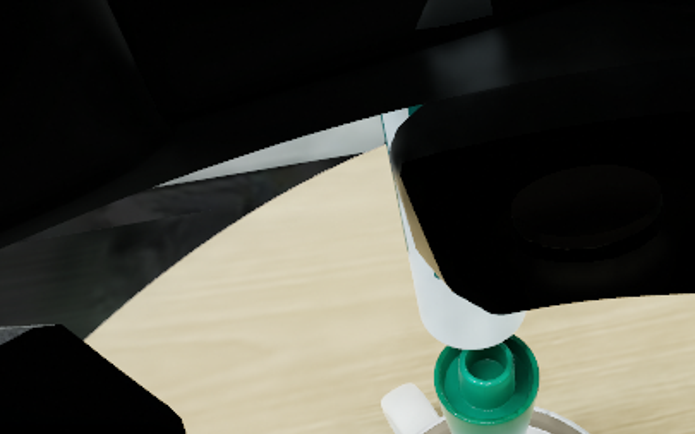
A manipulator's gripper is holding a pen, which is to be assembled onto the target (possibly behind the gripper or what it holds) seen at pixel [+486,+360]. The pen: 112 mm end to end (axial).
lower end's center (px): [473, 305]
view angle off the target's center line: 27 degrees
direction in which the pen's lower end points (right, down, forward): [0.03, 0.64, 0.77]
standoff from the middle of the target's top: 5.1 mm
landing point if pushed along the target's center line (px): [474, 320]
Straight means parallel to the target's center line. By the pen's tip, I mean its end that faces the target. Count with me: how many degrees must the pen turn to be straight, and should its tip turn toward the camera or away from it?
4 degrees, away from the camera.
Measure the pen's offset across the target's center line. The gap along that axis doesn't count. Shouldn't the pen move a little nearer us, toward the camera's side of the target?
Yes
